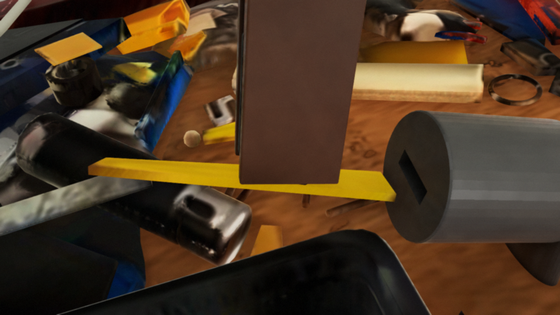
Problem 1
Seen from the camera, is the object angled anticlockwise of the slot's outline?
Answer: Yes
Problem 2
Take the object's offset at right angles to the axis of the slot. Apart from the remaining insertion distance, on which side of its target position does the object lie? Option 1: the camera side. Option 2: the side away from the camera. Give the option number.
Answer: 2
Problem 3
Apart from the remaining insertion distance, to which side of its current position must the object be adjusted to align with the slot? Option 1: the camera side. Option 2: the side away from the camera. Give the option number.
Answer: 1
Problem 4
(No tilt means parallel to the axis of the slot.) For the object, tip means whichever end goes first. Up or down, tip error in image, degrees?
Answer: Down 2.4°
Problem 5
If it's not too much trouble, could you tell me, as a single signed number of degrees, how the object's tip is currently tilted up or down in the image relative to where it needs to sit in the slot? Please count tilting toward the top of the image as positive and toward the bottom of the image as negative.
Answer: -2.4°
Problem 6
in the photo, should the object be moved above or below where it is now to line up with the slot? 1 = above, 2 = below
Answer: 1
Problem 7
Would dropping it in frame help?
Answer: No
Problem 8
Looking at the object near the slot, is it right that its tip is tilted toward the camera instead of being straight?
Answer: Yes
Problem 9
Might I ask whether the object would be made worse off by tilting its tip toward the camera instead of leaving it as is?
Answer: Yes
